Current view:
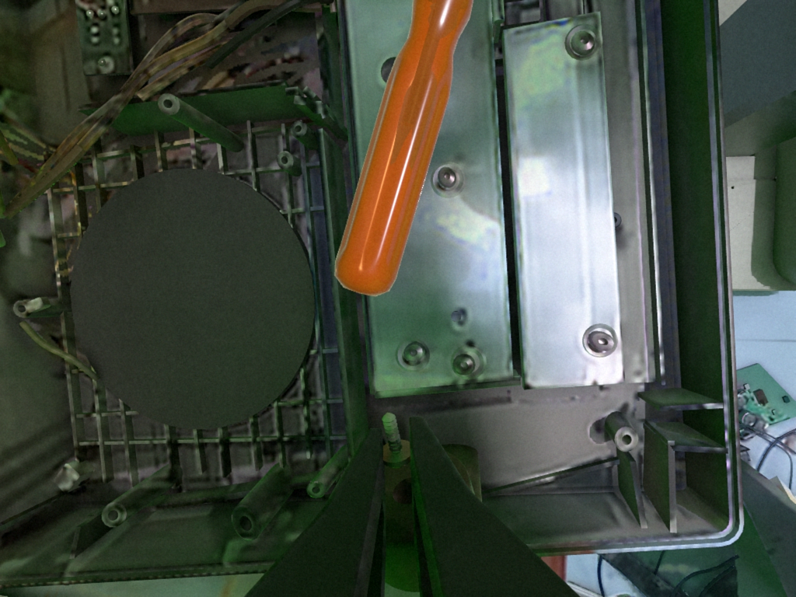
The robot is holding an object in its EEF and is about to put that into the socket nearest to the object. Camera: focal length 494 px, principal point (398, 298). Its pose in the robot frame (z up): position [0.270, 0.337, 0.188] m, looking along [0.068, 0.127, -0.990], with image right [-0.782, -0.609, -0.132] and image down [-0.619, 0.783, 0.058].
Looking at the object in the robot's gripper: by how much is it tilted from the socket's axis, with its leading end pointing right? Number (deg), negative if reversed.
-5
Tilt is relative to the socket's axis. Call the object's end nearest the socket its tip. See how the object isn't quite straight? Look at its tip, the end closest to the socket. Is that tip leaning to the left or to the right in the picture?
Left
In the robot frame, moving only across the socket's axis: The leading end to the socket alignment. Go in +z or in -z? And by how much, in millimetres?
-z, 3.6 mm
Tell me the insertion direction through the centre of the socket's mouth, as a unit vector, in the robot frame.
[-0.74, 0.57, -0.36]
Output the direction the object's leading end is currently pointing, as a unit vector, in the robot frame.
[-0.69, 0.65, -0.33]
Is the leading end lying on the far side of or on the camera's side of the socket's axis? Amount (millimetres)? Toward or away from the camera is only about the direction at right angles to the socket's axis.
Camera's side, 4.0 mm
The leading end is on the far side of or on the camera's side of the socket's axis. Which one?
Camera's side
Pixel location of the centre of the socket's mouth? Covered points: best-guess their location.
(409, 490)
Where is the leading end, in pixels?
(398, 460)
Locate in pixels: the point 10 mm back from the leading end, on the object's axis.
(390, 423)
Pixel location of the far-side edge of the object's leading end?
(395, 449)
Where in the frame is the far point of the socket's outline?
(405, 478)
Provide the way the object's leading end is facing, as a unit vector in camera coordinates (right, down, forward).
[0.19, 0.91, 0.36]
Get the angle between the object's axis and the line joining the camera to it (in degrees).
51°
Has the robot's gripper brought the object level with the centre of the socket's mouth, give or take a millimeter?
No
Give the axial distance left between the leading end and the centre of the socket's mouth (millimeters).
13.1 mm
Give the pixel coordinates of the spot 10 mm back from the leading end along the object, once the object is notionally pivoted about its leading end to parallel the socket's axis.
(386, 425)
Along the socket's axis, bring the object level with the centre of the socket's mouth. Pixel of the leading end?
(413, 501)
